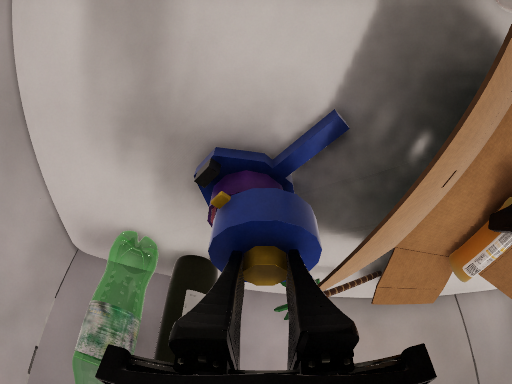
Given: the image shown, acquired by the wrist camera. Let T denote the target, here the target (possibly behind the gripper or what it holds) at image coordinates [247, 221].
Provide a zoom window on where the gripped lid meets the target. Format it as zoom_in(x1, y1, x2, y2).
zoom_in(130, 140, 350, 360)
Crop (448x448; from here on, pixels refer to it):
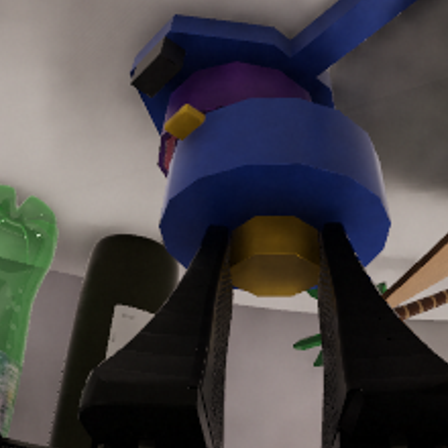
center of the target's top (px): (238, 165)
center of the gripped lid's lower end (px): (274, 176)
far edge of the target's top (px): (238, 213)
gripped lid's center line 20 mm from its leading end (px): (275, 223)
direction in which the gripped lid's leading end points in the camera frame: [0.02, -0.66, 0.75]
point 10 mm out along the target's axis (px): (237, 186)
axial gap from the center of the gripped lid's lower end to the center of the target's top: 15 mm
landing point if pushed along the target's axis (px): (274, 143)

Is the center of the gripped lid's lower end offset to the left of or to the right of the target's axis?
right

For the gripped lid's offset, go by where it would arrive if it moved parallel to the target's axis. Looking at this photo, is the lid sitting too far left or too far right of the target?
It's sitting too far right.

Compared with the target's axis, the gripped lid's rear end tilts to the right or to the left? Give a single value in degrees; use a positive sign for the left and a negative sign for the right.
0

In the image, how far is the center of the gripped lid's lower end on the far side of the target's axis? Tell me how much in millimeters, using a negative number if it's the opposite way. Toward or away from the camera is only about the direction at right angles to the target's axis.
-13

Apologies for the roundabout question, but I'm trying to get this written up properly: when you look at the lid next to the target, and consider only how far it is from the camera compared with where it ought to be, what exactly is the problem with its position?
It's too close to the camera
